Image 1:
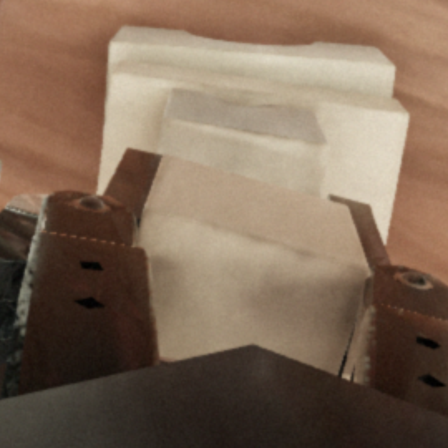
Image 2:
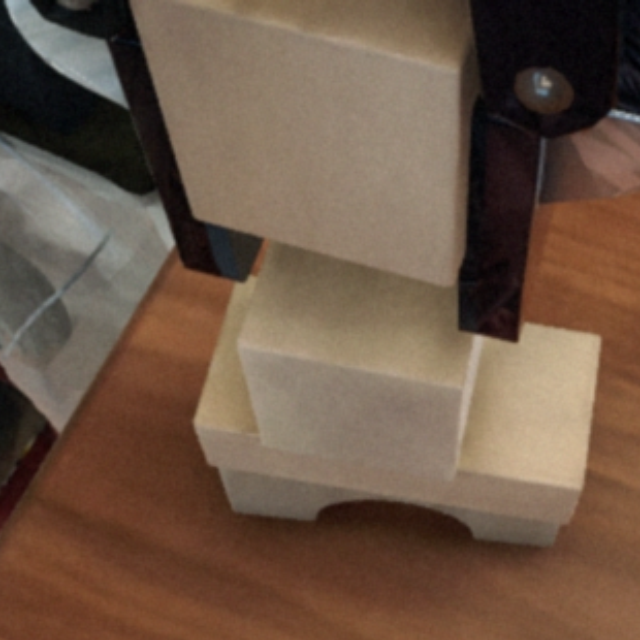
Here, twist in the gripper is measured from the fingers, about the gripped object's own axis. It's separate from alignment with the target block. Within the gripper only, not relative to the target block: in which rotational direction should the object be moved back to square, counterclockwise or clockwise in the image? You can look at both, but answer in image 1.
Counterclockwise

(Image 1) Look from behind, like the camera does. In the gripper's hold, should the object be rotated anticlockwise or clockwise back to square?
It should be rotated anticlockwise by 3 degrees.

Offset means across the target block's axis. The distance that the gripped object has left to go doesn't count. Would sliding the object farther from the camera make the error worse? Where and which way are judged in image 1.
Yes

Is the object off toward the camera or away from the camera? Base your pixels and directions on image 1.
away from the camera

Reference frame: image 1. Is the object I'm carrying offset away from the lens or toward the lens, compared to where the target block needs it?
It's offset away from the lens.

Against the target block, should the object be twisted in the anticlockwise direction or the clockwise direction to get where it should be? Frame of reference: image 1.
anticlockwise

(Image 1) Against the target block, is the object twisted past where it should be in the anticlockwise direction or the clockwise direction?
clockwise
